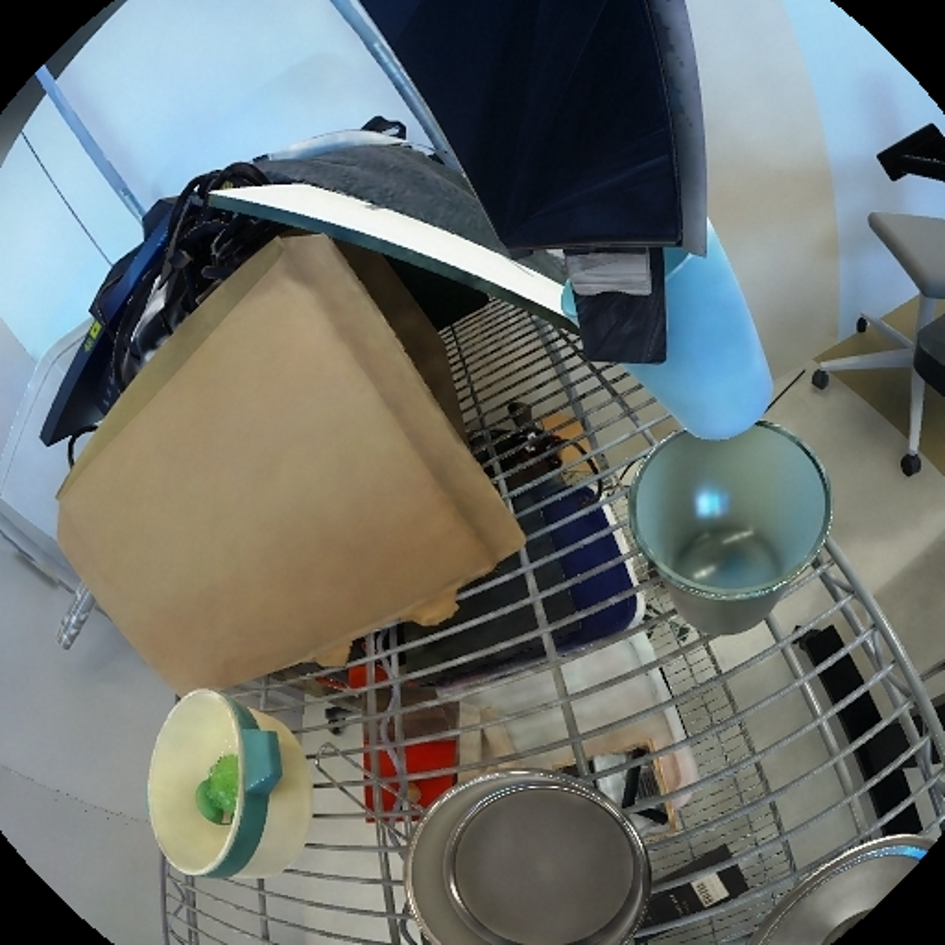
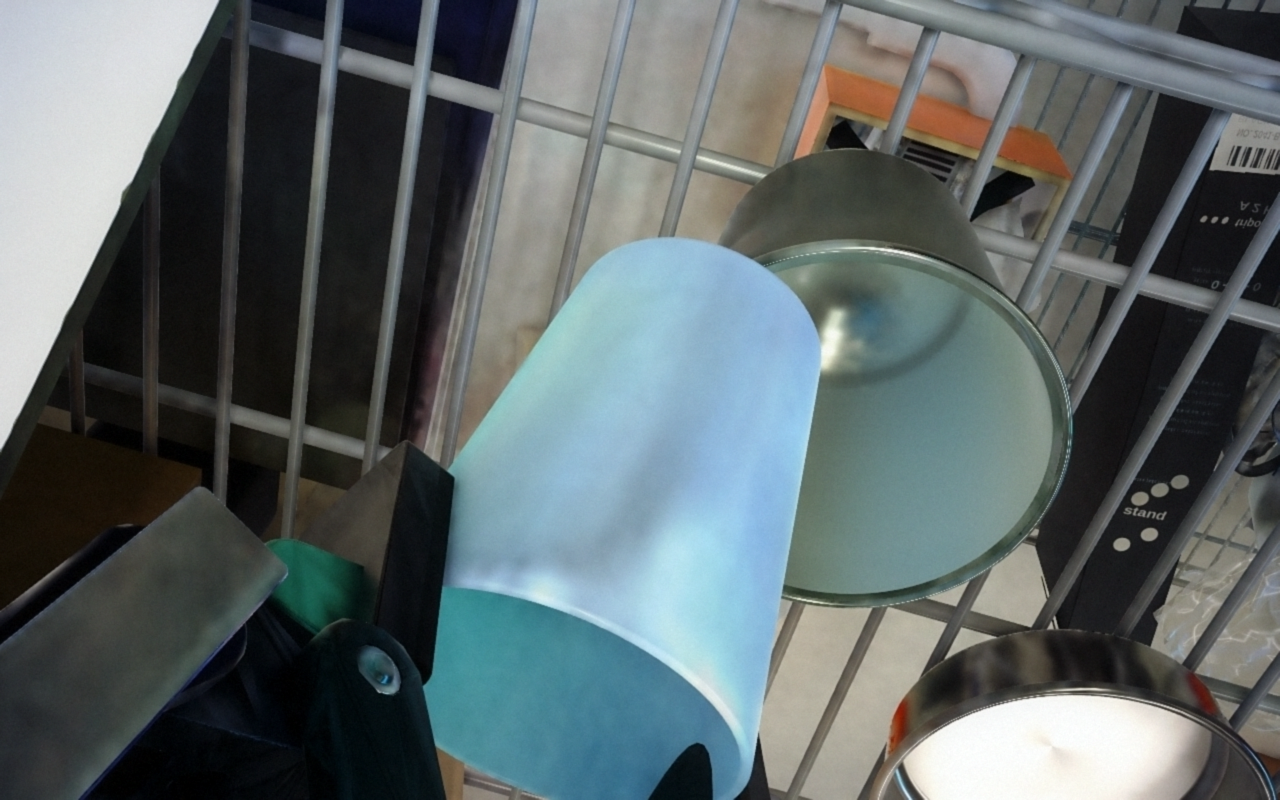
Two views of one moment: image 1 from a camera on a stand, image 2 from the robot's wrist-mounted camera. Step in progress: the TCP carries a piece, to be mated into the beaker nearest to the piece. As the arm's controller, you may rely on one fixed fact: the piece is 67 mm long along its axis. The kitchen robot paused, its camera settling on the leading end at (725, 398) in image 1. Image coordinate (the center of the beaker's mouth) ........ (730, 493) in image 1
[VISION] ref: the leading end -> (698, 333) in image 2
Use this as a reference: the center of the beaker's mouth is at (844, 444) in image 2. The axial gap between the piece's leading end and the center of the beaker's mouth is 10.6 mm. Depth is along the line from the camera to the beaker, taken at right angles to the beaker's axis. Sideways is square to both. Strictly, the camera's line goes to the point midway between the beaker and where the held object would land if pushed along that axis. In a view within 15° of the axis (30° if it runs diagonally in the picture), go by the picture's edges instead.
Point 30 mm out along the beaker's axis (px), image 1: (730, 430)
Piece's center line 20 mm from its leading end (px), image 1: (705, 360)
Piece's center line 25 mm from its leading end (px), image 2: (650, 452)
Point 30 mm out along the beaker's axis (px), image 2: (844, 555)
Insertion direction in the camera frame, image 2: [0.14, -0.53, 0.84]
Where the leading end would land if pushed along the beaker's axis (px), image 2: (704, 301)
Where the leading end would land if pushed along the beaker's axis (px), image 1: (727, 418)
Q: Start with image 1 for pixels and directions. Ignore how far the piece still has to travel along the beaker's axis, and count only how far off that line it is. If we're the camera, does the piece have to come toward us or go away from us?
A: toward us
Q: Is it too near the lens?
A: No
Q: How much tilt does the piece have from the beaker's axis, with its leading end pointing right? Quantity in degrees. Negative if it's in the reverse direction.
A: 18
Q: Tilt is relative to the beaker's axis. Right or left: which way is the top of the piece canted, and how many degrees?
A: Left, 18 degrees
